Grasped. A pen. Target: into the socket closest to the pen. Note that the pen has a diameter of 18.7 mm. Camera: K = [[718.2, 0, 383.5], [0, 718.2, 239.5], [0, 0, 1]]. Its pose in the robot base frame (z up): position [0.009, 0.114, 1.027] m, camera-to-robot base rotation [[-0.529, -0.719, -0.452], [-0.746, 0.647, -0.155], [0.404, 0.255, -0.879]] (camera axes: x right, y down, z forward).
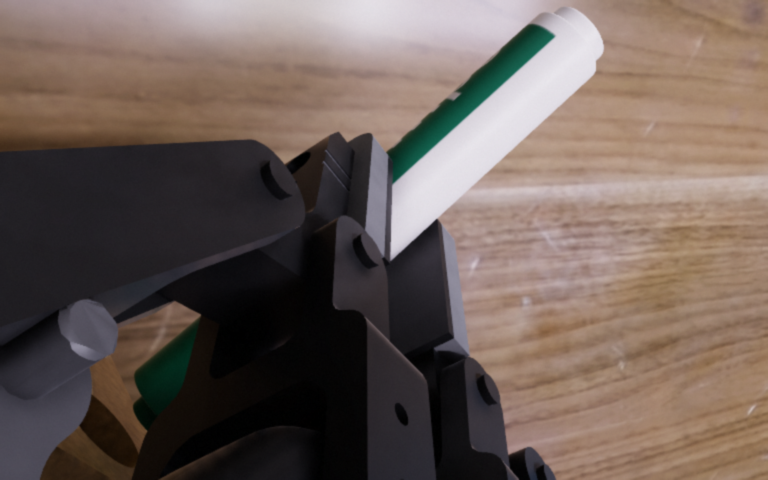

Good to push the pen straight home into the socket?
No. Swing the pen's rear end 5° away from the camera, pivoting on its leading end. Shift the pen 5.8 mm up in the image. Then guide it straight in.

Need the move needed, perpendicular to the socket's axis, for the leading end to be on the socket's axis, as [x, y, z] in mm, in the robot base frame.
[5.5, 0.0, -1.9]

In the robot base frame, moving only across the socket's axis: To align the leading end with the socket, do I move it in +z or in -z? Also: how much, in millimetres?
-z, 1.9 mm

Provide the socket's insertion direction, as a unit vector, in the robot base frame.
[0.00, 1.00, 0.00]

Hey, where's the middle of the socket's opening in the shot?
[101, 424]

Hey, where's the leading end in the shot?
[150, 422]

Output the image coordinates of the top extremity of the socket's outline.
[64, 383]

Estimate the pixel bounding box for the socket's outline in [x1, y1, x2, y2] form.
[61, 383, 139, 467]

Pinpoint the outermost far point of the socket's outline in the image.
[114, 415]

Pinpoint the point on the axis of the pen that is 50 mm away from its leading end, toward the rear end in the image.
[343, 247]

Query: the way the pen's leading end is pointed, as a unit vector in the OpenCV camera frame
[-0.74, 0.67, -0.07]

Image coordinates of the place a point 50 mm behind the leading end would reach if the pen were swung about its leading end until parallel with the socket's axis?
[347, 253]

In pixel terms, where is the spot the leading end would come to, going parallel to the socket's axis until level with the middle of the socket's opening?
[122, 446]
